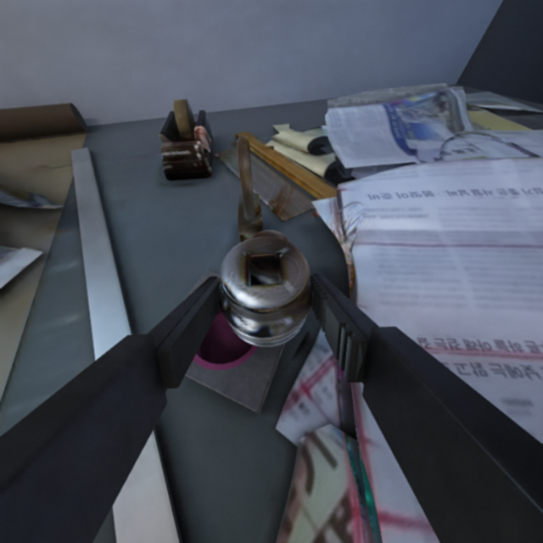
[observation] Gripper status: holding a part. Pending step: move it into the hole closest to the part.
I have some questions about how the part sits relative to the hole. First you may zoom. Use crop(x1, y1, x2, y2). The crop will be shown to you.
crop(160, 150, 450, 440)
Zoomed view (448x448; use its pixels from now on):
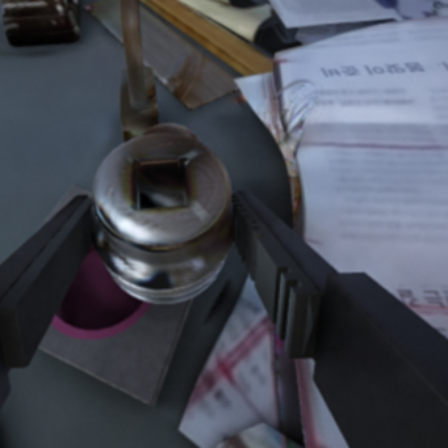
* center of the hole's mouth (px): (99, 272)
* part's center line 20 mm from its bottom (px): (163, 215)
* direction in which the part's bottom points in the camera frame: [0.00, 0.53, 0.85]
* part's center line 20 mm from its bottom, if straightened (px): (164, 211)
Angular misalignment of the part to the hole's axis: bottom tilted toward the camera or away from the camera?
away
